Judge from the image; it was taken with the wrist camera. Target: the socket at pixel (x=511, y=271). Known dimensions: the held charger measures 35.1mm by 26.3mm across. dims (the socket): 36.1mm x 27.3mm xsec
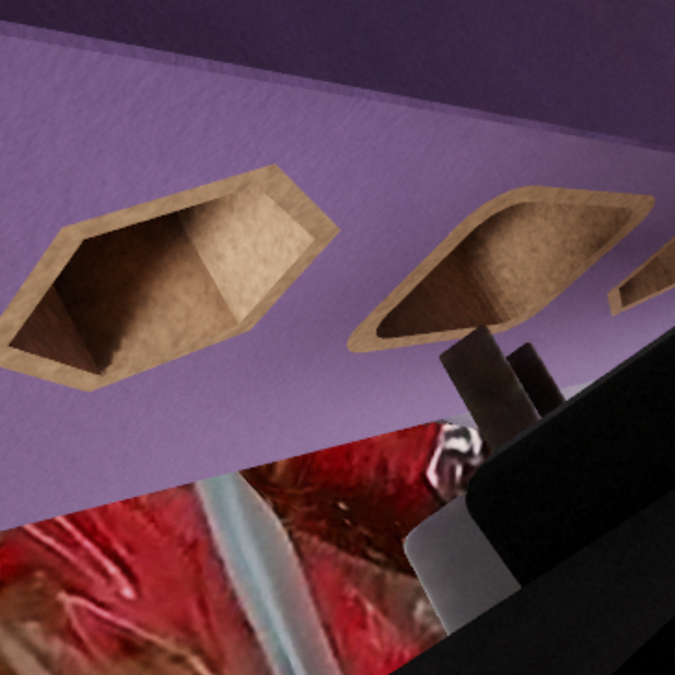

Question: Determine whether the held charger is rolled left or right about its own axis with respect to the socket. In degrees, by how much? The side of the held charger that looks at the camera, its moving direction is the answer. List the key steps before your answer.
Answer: Across its leading end, its midline runs from (465, 364) to (508, 332)
Matched to the socket, that would run from (469, 364) to (504, 332)
So it's rolled about 16° right
Answer: Right, 16 degrees
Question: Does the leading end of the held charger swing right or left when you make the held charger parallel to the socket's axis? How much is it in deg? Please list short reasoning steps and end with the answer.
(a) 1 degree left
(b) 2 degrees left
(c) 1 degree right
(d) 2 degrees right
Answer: Leading end at (486, 348)
10 mm back along its center line: (531, 425)
If it were straight, that would be at (535, 425)
The difference has a component of 3.0 px left
At about 9.41 px/mm, that's 3.0 / 9.41 = 0.3 mm
Its back end leans asin(0.3 / 10) = 2° that way, so its leading end points right
Answer: b
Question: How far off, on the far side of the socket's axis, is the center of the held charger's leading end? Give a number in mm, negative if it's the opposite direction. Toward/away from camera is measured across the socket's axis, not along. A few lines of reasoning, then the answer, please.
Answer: Leading end at (486, 348), socket at (511, 271)
Gap along the axis ≈ 12.9 mm
Pushed straight in, it lands at (427, 254)
Its miss has a component of 59.2 px closer to the camera
Scale that way ≈ 2.81 px/mm
Offset = 59.2 / 2.81 = 21.1 mm
Answer: -21.1
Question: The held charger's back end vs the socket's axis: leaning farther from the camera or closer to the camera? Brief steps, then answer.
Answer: If it were straight, the held charger would be seen about 75° from end-on
It's seen about 71° from end-on
Its back end leans 75 - 71 = 4° closer to the camera, so its leading end points farther from the camera
Answer: Closer
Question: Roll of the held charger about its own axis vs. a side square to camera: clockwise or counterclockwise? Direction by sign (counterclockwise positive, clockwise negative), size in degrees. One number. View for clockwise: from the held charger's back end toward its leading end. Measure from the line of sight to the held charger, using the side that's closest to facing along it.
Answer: 17
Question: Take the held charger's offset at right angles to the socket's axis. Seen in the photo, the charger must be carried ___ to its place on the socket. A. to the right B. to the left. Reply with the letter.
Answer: A
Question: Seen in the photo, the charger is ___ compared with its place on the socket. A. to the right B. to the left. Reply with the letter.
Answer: B
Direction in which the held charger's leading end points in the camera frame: [-0.49, -0.82, 0.28]
